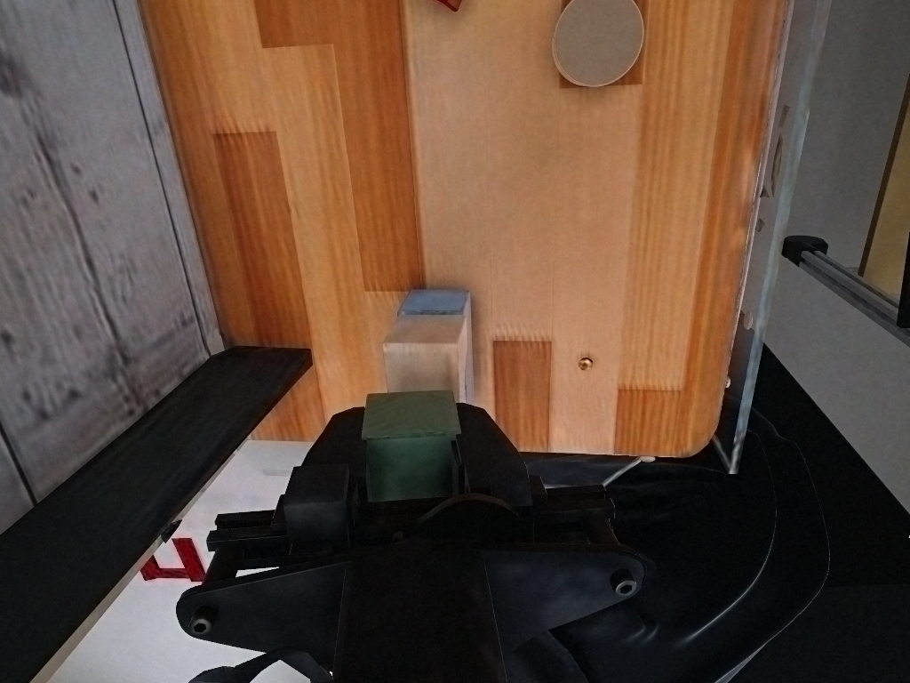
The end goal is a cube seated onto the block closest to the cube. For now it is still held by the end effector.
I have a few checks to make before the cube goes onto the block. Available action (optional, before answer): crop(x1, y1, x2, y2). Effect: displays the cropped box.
crop(250, 280, 480, 510)
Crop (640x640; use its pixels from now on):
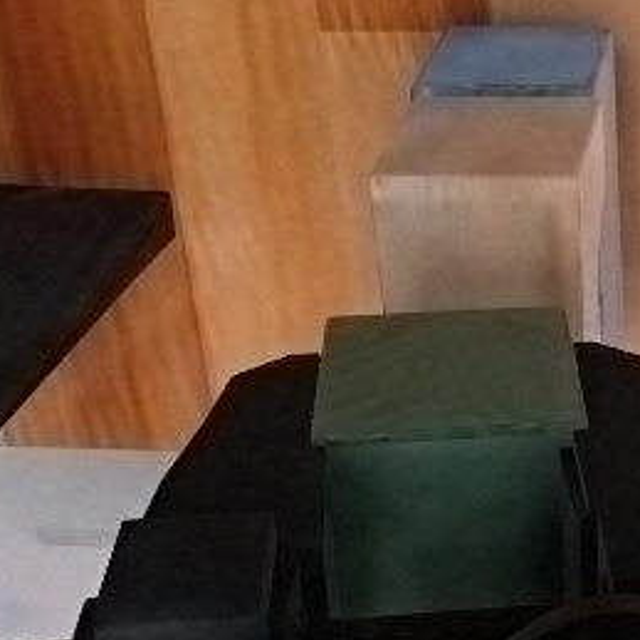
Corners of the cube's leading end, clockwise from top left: [325, 314], [565, 302], [568, 519], [341, 533]
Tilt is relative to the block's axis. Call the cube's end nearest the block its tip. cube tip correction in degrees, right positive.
11
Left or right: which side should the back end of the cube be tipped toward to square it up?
Left
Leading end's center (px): [451, 420]
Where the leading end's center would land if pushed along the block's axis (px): [497, 293]
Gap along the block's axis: 31.4 mm
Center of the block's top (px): [478, 279]
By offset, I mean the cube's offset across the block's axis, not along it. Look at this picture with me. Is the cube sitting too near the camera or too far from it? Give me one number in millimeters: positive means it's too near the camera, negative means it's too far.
-1.0 mm
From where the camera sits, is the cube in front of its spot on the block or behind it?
behind
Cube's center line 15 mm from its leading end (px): [453, 486]
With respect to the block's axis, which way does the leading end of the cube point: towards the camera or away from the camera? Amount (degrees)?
Away, 9°
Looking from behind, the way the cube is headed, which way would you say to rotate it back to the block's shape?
Counterclockwise.
